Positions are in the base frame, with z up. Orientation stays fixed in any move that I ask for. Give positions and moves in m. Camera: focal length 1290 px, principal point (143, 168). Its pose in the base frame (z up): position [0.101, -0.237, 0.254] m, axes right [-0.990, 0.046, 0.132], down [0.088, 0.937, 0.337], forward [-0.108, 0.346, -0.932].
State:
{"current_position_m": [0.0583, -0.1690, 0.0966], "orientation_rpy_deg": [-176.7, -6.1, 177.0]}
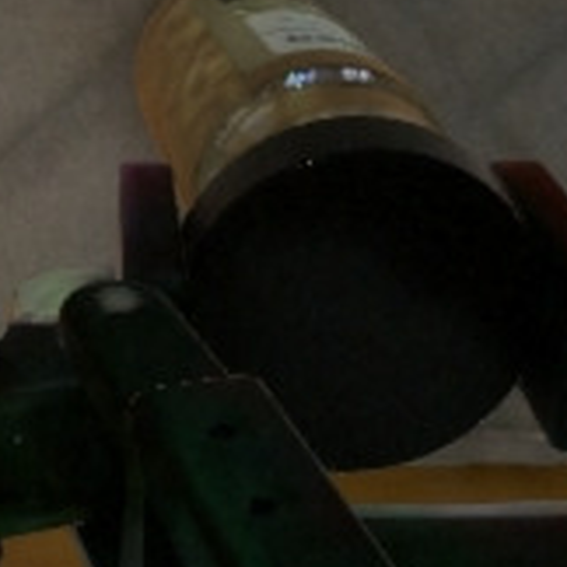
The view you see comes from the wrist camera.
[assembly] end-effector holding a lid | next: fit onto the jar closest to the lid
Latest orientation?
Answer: [-176.7, -6.1, 177.0]

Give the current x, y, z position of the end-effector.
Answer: [0.0583, -0.1690, 0.0966]
